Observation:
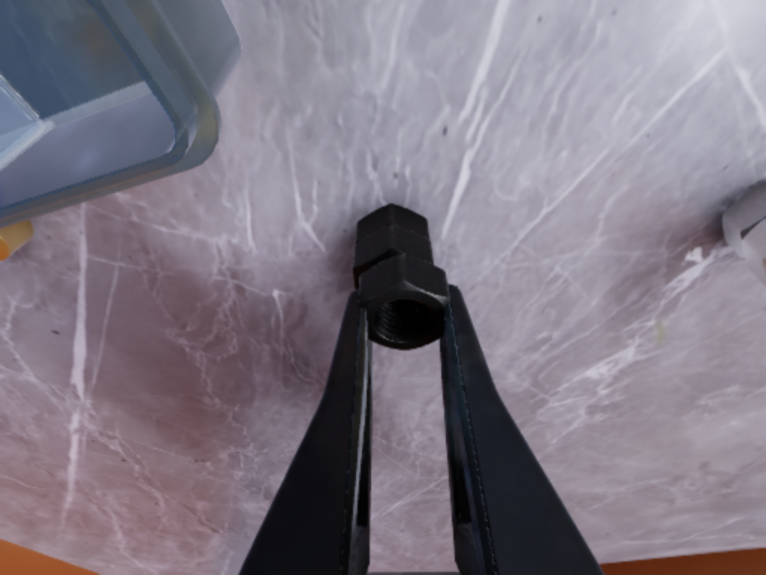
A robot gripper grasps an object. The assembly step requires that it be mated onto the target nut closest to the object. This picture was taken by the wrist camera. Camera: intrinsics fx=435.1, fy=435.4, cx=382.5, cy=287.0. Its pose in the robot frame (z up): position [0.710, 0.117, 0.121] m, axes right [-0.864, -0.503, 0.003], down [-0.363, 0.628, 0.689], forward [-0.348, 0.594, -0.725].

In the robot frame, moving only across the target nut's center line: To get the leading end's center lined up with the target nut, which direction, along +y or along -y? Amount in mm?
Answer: +y, 3.2 mm
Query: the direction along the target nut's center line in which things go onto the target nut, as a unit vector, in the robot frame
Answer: [0.00, 0.00, -1.00]
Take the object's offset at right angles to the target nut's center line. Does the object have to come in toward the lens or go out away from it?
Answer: out
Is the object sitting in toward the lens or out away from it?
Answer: in
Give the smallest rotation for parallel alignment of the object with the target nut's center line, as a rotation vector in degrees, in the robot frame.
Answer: [-1, -1, 0]
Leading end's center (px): (403, 288)
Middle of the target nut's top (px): (394, 285)
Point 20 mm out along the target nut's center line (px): (396, 338)
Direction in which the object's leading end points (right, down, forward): [0.00, -0.68, 0.74]
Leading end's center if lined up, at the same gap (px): (394, 294)
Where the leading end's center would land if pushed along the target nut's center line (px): (402, 280)
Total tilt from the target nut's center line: 1°
